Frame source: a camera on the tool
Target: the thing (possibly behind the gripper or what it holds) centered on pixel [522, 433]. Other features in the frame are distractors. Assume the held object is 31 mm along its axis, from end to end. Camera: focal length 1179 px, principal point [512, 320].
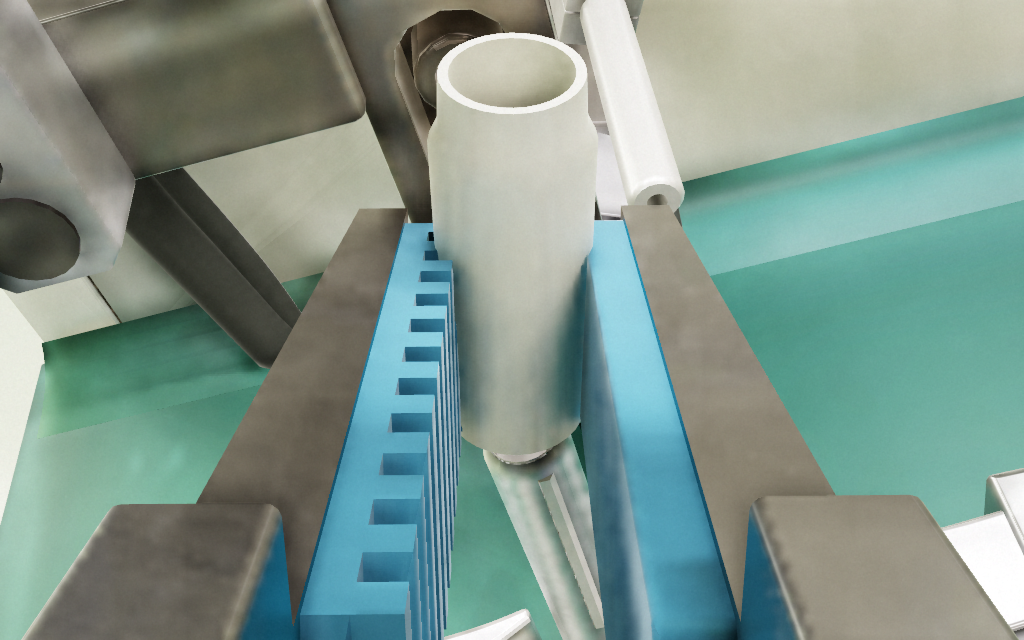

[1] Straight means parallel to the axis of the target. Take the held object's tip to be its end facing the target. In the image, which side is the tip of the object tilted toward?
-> Left
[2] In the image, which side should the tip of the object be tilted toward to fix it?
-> Right
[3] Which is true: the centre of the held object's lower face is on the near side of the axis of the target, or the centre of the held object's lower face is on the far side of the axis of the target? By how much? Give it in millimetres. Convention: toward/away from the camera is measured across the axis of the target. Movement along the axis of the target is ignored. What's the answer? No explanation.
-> 0 mm
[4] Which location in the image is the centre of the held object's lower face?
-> [515, 405]
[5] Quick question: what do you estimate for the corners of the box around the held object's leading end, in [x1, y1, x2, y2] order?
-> [446, 356, 584, 459]
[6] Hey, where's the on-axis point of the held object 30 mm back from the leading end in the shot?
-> [511, 78]
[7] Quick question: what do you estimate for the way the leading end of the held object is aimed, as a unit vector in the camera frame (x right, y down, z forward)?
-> [0.01, 0.72, 0.69]
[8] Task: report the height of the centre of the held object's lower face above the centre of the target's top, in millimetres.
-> 4 mm
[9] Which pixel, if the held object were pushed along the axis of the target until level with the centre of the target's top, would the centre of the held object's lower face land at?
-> [526, 434]
